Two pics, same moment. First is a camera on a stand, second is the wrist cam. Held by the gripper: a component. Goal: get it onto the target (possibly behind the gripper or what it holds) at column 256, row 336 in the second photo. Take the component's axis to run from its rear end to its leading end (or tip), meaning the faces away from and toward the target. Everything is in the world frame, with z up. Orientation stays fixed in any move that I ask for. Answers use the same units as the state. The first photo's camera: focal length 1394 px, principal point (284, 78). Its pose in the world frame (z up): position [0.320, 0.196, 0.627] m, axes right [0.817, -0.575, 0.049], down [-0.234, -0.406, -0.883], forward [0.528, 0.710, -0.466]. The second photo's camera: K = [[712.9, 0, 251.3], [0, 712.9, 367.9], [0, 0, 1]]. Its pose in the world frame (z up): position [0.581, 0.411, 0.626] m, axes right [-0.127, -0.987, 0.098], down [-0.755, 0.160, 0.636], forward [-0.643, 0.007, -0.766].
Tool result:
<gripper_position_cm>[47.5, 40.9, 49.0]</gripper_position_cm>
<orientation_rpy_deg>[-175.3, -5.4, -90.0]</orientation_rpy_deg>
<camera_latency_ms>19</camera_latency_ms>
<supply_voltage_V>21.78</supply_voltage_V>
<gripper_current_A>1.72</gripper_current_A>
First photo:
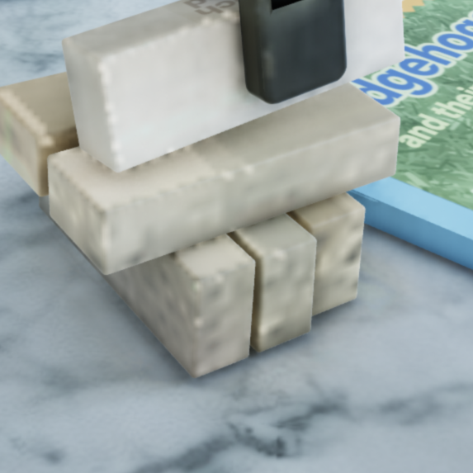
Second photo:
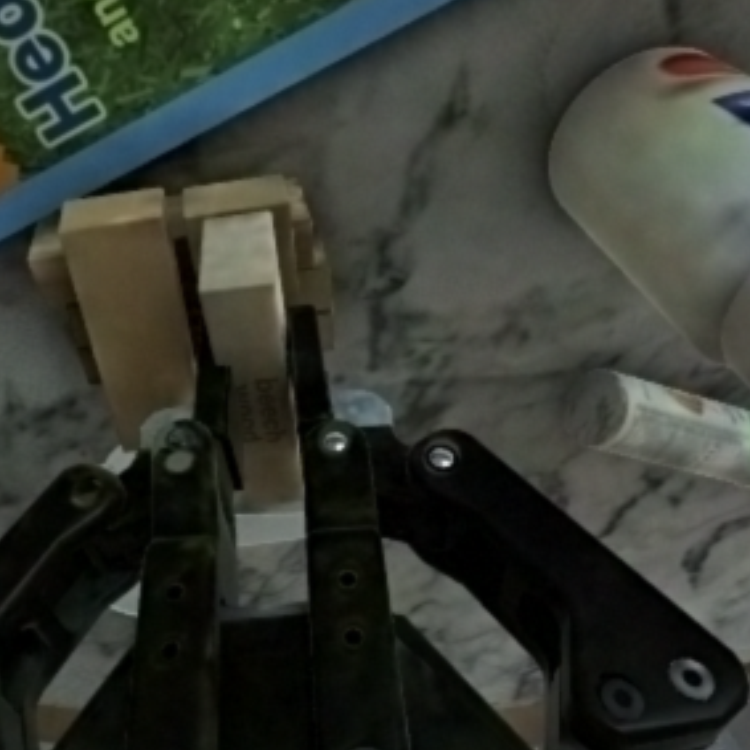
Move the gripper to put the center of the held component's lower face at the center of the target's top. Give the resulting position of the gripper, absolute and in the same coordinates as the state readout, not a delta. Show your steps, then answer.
Now at [47.5, 40.9, 49.0]
Move by [-0.4, 0.0, -0.7]
x: 47.5 - 0.4 = 47.1
y: 40.9 + 0.0 = 40.9
z: 49.0 - 0.7 = 48.3
=> [47.1, 40.9, 48.3]
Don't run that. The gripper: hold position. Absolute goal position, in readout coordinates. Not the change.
[47.5, 40.9, 49.0]
